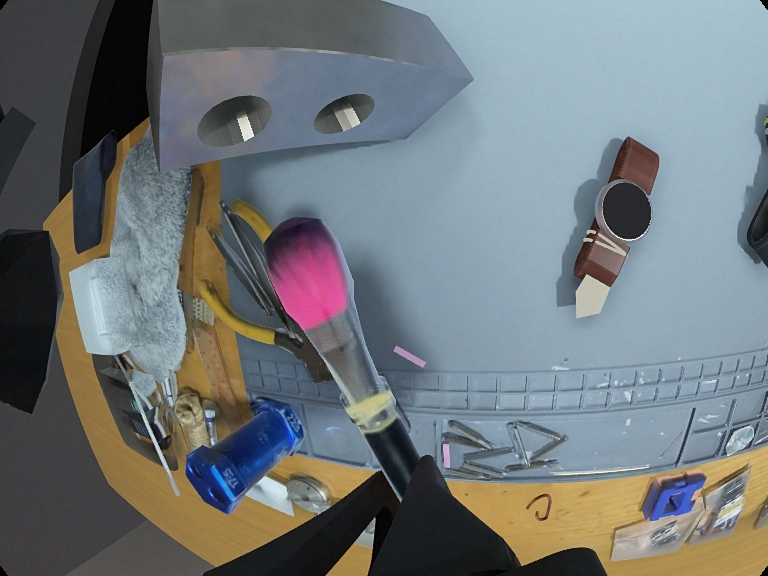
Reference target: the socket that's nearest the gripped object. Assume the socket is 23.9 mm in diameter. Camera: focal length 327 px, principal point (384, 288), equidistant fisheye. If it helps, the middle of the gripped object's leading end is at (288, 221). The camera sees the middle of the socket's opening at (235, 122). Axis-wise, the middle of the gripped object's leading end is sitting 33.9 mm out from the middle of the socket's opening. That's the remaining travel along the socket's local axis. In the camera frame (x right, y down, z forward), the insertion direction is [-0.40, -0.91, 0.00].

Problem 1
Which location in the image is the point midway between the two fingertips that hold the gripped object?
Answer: (410, 475)
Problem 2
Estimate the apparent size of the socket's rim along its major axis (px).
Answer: 79 px
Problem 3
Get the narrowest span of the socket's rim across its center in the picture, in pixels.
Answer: 45 px
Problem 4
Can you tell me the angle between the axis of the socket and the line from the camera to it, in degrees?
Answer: 53°
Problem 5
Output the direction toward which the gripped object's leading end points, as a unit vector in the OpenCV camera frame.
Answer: [-0.39, -0.91, -0.10]
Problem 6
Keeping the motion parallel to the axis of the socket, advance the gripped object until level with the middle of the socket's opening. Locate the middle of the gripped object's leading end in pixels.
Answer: (255, 133)
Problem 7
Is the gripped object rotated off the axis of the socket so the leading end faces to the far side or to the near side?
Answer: near side
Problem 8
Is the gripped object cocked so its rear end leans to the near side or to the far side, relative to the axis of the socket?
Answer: far side
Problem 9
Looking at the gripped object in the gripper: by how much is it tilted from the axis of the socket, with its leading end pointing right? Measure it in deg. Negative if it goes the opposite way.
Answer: -1
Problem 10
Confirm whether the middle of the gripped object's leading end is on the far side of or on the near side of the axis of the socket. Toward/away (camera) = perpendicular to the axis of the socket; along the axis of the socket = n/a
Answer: far side
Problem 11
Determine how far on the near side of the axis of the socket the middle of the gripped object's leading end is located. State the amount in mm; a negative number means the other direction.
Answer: -9.8
